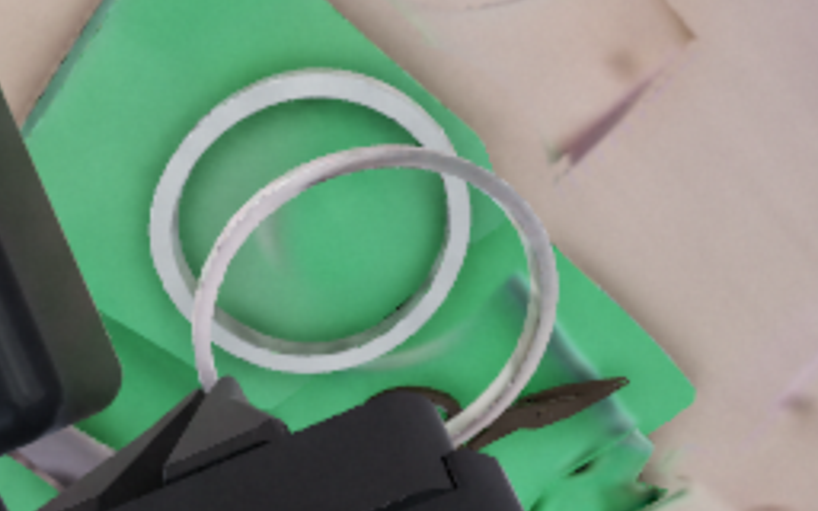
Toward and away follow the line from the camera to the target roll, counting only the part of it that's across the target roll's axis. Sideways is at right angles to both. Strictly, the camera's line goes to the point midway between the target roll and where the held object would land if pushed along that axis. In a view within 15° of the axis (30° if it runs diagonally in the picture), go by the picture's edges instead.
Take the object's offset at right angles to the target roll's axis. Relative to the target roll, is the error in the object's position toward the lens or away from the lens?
Away from the lens
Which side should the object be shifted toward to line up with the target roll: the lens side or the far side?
the lens side
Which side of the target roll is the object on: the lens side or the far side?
the far side
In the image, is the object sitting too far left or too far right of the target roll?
Right
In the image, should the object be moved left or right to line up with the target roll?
Left
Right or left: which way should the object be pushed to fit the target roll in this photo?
It should be pushed to the left.
